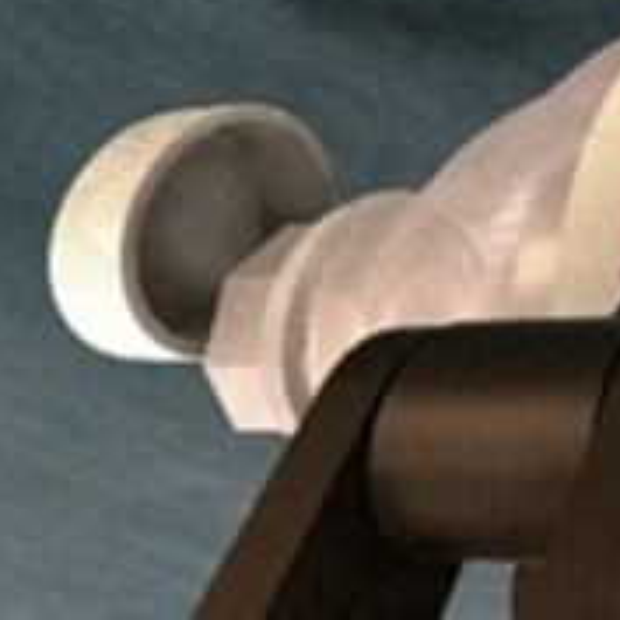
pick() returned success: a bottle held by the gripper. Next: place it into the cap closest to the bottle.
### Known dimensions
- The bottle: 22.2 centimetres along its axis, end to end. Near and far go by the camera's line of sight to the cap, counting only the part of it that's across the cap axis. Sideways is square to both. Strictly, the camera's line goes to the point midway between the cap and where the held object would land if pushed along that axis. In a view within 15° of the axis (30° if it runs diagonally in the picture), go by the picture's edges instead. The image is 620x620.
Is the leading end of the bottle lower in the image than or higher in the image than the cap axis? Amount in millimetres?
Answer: 12 mm lower
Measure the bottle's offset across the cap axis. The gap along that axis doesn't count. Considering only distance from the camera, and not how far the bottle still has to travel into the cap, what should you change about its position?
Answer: Move it closer to the camera
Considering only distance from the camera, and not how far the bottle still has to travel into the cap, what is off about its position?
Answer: It is too far from the camera
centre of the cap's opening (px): [237, 227]
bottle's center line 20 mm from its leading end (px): [409, 320]
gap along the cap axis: 2 mm
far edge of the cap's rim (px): [322, 229]
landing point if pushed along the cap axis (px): [280, 326]
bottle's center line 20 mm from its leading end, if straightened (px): [409, 325]
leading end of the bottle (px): [293, 326]
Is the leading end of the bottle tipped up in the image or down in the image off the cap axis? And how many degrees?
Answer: 1.7 degrees down
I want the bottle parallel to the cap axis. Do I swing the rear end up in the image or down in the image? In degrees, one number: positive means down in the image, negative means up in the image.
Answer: 1.7
